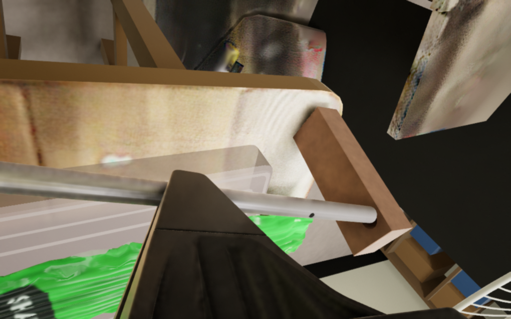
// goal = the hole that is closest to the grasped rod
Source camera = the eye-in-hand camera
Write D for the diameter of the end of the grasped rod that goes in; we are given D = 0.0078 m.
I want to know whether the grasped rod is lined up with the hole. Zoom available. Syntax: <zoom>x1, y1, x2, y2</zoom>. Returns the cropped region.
<zoom>320, 160, 420, 260</zoom>
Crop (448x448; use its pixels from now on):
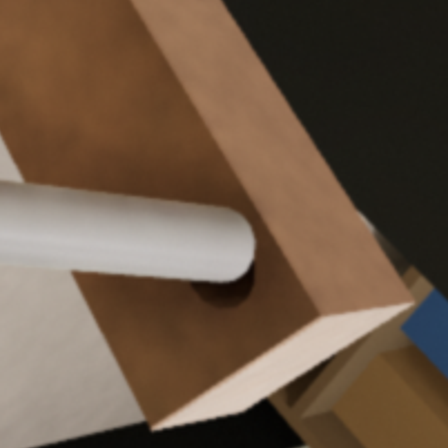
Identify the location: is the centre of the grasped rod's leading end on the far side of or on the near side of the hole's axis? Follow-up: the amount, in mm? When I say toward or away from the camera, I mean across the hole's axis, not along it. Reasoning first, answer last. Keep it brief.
Leading end at [229, 245], hole at [219, 267]
Gap along the axis ≈ 7.2 mm
Pushed straight in, it lands at [271, 240]
Its miss has a component of 55.9 px to the near side
Scale that way ≈ 7.69 px/mm
Offset = 55.9 / 7.69 = 7.3 mm
So: Near side, 7.3 mm
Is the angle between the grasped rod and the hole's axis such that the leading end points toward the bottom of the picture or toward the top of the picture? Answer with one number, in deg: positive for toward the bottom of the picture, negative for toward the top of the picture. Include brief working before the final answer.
Leading end at [229, 245]
20 mm back along its center line: [99, 232]
If it were straight, that would be at [100, 259]
The difference has a component of 26.8 px toward the top of the picture
At about 10.41 px/mm, that's 26.8 / 10.41 = 2.6 mm
Its back end leans asin(2.6 / 20) = 7° that way, so its leading end points toward the bottom of the picture
So: 7
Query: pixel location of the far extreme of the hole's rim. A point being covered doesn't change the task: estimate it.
[186, 271]
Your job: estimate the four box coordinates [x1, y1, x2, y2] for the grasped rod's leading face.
[199, 208, 260, 282]
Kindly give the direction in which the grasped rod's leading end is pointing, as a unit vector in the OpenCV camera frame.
[0.83, 0.16, 0.54]
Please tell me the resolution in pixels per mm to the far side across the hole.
7.4
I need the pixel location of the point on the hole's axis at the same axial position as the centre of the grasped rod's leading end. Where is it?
[177, 272]
